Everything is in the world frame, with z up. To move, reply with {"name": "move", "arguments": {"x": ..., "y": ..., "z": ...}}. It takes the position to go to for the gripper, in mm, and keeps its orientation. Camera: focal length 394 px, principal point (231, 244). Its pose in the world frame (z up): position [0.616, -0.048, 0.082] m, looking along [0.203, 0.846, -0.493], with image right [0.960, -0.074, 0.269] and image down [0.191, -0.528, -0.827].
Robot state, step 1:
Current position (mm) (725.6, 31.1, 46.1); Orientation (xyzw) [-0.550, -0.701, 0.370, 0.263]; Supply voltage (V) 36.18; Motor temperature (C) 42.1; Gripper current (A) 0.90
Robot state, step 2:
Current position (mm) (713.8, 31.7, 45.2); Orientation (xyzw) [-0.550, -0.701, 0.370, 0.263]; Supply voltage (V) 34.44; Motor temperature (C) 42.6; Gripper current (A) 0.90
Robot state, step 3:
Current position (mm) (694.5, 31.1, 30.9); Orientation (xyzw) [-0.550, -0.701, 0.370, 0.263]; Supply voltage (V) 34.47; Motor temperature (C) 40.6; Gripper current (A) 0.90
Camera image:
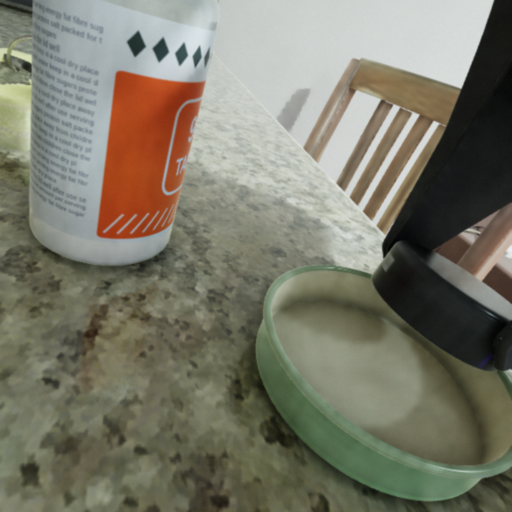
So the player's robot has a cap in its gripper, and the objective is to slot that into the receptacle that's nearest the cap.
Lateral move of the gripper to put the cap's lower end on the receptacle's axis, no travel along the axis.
{"name": "move", "arguments": {"x": 682.4, "y": 26.5, "z": 30.9}}
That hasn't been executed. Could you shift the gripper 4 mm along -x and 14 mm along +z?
{"name": "move", "arguments": {"x": 690.5, "y": 31.1, "z": 44.9}}
